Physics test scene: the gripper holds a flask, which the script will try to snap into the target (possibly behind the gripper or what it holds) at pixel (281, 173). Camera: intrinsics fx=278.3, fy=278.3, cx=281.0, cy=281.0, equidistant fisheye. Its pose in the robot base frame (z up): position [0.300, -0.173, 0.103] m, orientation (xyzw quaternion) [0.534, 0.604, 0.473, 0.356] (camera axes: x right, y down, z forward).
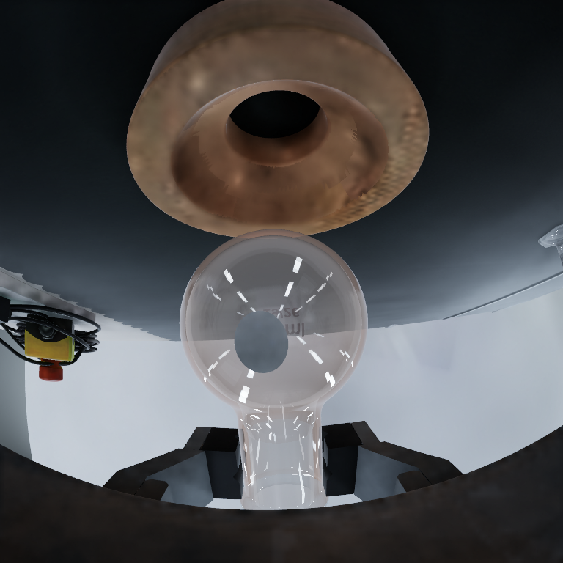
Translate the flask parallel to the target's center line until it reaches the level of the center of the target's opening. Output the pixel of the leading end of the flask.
(267, 204)

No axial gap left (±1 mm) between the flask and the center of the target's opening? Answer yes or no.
no

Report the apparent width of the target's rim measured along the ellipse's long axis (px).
218

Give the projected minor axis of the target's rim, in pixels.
143

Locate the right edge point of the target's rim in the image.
(384, 171)

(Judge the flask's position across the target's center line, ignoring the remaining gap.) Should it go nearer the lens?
Yes

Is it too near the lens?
No

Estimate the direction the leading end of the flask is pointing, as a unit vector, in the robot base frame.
[-0.17, -0.01, -0.98]

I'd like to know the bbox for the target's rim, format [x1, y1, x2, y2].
[170, 80, 388, 225]

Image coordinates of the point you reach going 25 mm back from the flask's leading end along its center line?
(273, 322)

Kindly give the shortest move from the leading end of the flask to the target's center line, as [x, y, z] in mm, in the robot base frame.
[-14.7, 1.7, 0.0]

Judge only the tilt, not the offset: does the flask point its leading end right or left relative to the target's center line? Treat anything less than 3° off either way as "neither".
neither

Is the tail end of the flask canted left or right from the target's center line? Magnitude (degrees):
1° left

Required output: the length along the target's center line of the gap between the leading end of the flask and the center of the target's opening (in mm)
10.2

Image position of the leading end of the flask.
(269, 233)

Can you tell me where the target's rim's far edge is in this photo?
(283, 225)

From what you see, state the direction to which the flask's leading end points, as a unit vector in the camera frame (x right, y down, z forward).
[-0.06, -0.99, 0.13]

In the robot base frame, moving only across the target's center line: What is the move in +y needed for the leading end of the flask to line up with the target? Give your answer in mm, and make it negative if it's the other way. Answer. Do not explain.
1.7

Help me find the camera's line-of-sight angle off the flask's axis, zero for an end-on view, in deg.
73

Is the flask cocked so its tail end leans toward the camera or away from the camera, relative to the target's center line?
away

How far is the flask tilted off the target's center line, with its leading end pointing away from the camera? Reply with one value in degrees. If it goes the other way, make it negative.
-10

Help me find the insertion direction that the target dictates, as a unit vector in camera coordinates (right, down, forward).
[-0.08, -0.95, 0.30]

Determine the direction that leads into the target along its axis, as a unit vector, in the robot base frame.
[0.00, 0.00, -1.00]
